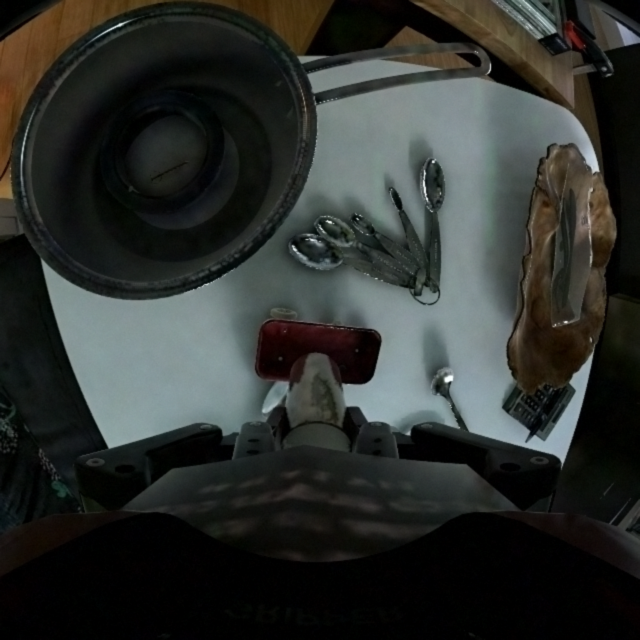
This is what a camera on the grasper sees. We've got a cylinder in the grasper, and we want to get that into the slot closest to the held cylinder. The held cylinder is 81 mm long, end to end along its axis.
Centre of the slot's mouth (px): (321, 355)
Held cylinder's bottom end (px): (315, 375)
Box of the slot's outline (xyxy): [256, 321, 381, 383]
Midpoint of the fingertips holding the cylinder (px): (316, 424)
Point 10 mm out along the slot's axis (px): (324, 360)
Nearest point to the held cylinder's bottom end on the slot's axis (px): (334, 373)
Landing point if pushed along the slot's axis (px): (303, 357)

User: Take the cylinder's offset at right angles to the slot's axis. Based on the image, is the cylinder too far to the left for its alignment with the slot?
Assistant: Yes

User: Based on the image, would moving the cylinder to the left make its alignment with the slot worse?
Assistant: Yes

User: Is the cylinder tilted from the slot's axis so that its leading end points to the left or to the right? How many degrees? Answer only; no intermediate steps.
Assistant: Right, 14 deg

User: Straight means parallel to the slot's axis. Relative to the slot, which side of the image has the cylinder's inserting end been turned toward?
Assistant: Right
